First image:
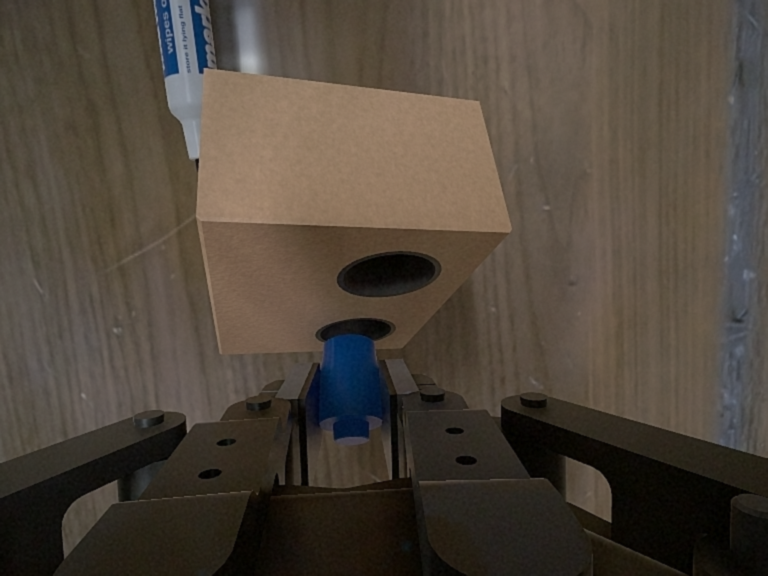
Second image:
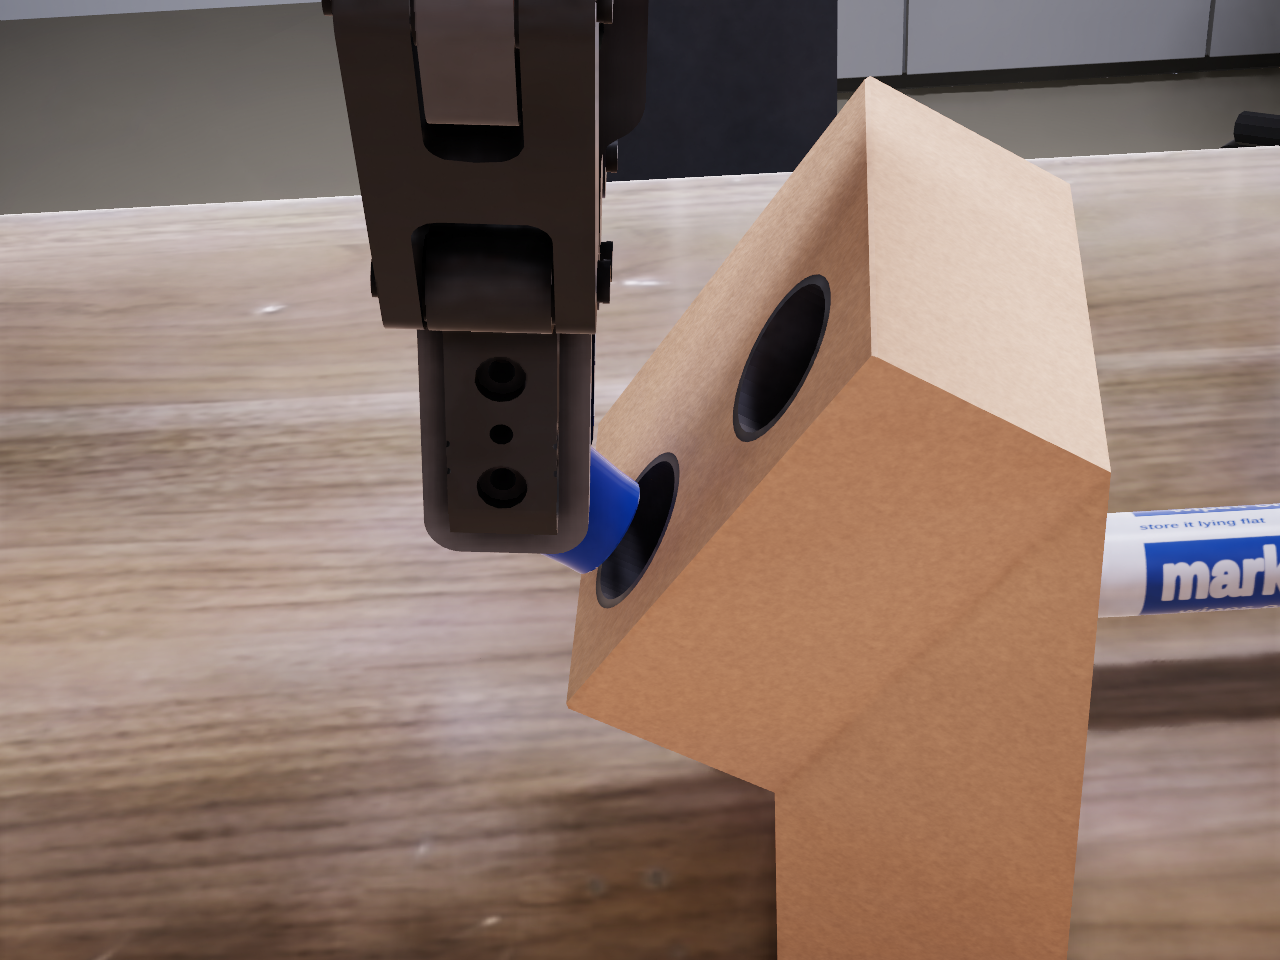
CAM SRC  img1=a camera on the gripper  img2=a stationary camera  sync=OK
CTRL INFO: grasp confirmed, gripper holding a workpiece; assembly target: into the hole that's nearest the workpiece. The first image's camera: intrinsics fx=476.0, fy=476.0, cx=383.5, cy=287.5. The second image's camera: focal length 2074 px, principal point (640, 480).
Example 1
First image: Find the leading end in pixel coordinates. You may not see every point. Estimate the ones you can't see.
(349, 344)
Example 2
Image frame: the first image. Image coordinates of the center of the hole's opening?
(355, 332)
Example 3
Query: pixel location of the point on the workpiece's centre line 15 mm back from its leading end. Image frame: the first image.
(350, 393)
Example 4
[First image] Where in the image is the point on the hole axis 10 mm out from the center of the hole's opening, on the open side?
(359, 365)
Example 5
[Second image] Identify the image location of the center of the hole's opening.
(636, 529)
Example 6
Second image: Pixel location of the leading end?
(609, 528)
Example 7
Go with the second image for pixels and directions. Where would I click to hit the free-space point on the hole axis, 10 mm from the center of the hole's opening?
(574, 502)
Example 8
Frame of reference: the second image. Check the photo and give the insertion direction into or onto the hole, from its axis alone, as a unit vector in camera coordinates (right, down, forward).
[0.87, 0.39, 0.30]
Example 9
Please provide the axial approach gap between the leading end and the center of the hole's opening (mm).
3
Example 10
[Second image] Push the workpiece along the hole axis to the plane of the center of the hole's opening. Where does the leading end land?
(625, 535)
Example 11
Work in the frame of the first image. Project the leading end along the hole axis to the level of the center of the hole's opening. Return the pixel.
(348, 336)
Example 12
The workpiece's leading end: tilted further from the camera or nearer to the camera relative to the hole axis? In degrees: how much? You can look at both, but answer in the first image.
7 degrees further
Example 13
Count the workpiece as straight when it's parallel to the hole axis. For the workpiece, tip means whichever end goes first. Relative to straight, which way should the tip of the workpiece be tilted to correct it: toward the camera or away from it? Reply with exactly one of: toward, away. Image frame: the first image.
toward
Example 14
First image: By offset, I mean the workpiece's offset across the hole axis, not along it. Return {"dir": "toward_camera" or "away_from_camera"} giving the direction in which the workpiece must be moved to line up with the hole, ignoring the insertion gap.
{"dir": "toward_camera"}
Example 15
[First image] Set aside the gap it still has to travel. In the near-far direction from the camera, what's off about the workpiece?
It's too far from the camera.
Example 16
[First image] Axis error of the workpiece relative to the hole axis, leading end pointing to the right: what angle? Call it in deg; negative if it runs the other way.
3
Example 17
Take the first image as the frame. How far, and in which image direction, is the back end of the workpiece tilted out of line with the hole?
3° to the left
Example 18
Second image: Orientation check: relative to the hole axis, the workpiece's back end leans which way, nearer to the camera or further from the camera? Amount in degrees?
1 degree nearer
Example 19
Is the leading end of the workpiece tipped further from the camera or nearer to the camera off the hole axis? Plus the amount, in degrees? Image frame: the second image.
1 degree further
